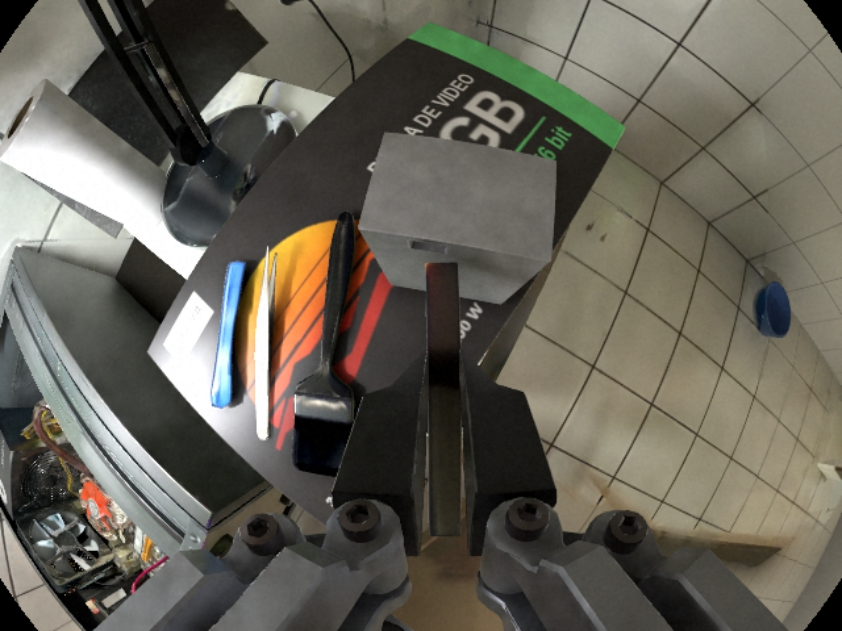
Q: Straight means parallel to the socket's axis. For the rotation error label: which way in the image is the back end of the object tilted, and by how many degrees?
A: Right, 11.3°
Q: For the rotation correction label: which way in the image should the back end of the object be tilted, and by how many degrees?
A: Left, 11.3°
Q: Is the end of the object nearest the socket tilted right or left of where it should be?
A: left
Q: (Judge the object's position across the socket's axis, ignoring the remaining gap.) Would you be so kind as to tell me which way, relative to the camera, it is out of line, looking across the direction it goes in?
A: Away from the camera
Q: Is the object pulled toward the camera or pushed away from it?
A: pushed
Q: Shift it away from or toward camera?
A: Toward
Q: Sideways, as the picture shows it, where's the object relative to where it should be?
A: Too far right
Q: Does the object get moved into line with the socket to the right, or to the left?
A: left
